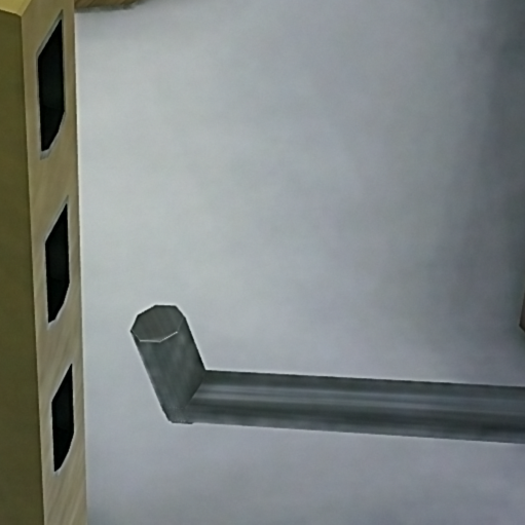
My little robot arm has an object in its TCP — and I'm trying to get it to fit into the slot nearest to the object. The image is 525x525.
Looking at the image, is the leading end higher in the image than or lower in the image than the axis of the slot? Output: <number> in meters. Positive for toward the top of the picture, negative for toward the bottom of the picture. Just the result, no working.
-0.009
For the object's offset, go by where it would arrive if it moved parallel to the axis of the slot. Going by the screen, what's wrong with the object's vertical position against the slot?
It's low
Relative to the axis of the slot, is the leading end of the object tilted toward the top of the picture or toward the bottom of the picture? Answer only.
Down
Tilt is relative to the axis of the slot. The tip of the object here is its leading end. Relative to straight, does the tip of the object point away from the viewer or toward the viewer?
away
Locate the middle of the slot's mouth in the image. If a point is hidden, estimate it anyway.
[57, 267]
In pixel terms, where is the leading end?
[151, 366]
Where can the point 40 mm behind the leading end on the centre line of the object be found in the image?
[438, 381]
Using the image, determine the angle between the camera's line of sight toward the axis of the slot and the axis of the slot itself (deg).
75 deg
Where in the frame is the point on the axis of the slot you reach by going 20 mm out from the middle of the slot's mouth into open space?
[197, 308]
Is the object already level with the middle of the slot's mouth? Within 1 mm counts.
No
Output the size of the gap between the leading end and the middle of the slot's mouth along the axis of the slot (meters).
0.016 m
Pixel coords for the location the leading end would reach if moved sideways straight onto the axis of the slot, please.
[166, 299]
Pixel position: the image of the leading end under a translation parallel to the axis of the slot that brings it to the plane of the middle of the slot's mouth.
[42, 333]
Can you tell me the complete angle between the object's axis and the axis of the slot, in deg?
18 deg
